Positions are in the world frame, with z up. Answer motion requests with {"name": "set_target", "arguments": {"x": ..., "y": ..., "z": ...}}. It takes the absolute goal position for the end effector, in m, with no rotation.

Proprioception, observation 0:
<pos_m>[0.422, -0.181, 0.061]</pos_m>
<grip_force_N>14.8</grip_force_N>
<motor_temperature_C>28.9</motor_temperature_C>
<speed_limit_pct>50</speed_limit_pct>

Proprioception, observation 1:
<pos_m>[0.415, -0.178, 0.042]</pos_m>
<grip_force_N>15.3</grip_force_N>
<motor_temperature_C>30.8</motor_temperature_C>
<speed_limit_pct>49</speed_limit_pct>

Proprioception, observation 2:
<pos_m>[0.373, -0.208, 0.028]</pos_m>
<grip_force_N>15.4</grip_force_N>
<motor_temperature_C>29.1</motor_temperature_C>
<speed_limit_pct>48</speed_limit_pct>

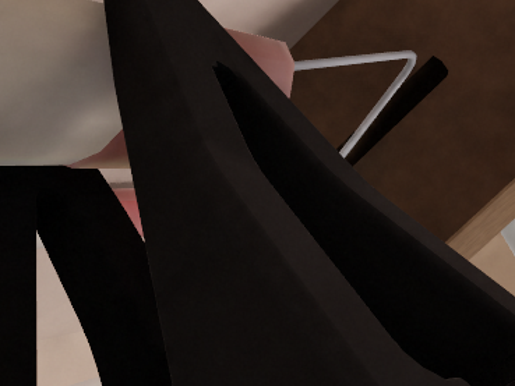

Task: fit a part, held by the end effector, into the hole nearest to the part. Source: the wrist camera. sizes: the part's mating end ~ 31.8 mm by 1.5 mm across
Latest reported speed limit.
48%

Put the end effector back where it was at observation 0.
{"name": "set_target", "arguments": {"x": 0.422, "y": -0.181, "z": 0.061}}
